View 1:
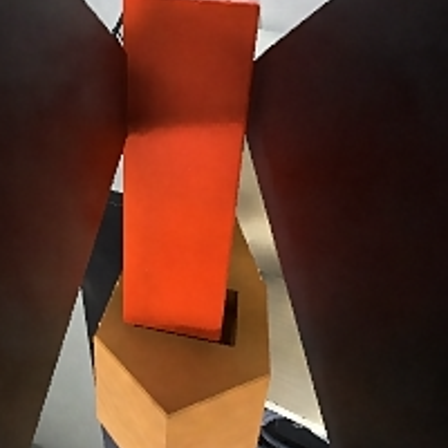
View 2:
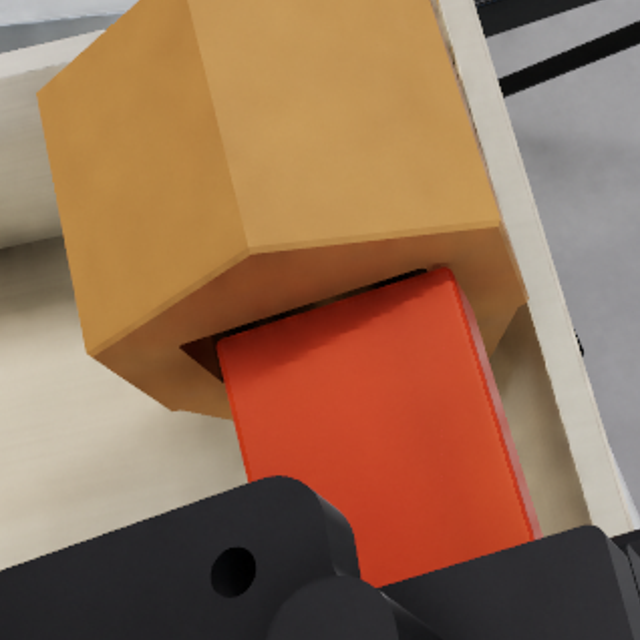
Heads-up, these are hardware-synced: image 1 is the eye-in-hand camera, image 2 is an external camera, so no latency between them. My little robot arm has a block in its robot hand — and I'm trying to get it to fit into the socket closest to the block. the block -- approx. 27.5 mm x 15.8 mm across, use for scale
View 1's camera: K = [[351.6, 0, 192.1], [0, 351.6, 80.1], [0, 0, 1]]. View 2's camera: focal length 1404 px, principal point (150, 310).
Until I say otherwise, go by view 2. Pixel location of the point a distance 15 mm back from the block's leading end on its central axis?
(378, 444)
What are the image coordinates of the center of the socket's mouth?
(317, 329)
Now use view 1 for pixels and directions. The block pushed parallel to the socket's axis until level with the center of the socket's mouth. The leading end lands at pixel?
(175, 308)
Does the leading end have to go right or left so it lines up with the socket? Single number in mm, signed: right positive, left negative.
3.7
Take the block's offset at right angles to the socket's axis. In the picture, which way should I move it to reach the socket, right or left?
right
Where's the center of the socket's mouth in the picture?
(188, 307)
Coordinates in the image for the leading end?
(176, 306)
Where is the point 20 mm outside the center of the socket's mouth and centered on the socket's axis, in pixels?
(192, 254)
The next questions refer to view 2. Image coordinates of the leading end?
(344, 321)
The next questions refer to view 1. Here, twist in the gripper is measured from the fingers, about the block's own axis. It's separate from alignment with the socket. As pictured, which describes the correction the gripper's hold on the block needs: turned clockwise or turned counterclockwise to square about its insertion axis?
It needs to be turned counterclockwise.
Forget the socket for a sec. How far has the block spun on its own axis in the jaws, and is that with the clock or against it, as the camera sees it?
10 degrees with the clock
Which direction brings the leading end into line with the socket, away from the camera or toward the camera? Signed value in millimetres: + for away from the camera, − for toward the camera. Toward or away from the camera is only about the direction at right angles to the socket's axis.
0.7
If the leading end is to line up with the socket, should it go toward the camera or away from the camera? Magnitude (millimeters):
0.7 mm away
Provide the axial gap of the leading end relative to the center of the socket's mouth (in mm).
0.6
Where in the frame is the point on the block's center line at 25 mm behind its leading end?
(180, 239)
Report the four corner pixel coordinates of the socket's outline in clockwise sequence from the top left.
(149, 273), (238, 290), (235, 347), (131, 325)
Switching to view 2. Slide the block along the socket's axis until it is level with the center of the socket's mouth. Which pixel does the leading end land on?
(343, 317)
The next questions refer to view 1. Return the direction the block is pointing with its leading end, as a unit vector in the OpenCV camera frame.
[-0.06, 0.95, 0.32]
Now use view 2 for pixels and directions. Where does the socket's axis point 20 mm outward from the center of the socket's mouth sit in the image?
(359, 492)
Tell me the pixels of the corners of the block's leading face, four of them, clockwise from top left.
(212, 339), (449, 263), (471, 304), (253, 373)
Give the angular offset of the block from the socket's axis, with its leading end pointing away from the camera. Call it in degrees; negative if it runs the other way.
0
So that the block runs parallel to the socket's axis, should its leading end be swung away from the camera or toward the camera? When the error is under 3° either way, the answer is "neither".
neither
